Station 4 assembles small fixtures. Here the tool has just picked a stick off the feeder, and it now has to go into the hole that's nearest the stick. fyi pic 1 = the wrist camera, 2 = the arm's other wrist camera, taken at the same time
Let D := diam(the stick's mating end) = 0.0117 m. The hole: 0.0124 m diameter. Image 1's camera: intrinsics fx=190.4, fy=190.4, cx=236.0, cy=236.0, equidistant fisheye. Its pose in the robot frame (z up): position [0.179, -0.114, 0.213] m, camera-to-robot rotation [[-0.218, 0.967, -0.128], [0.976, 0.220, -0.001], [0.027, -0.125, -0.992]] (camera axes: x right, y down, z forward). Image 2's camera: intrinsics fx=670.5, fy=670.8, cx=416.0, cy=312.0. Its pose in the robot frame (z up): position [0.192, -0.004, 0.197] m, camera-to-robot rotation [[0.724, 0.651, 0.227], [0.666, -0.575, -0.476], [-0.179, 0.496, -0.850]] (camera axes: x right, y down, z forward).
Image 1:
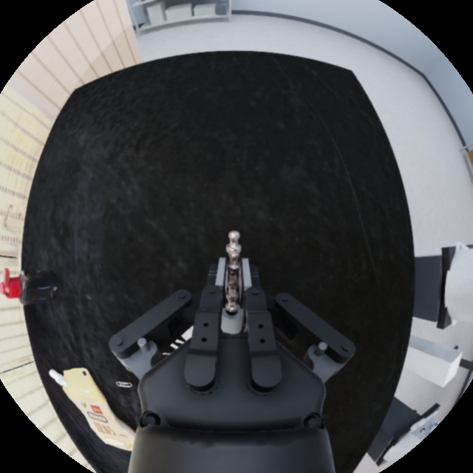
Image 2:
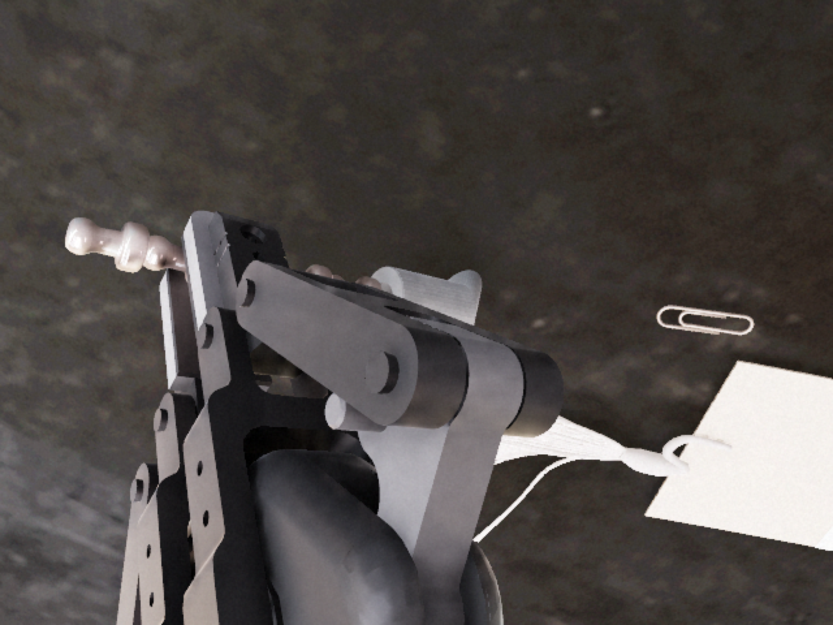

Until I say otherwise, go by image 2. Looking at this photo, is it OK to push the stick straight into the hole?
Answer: Not yet. Move the stick 1 mm toward the bottom of the picture and 2 mm nearer to the camera. Then push it straight in.
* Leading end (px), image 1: (231, 308)
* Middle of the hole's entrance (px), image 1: (231, 310)
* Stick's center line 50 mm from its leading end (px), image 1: (233, 266)
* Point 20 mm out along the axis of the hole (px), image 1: (232, 296)
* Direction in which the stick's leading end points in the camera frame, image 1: [-0.04, 0.90, 0.43]
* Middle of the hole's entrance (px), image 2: (380, 302)
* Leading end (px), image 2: (373, 298)
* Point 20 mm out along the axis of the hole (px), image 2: (320, 290)
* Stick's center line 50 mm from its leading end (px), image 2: (206, 261)
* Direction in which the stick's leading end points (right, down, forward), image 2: [0.80, 0.17, 0.57]
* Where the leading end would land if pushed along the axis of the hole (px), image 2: (378, 299)
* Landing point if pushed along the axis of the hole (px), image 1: (231, 309)
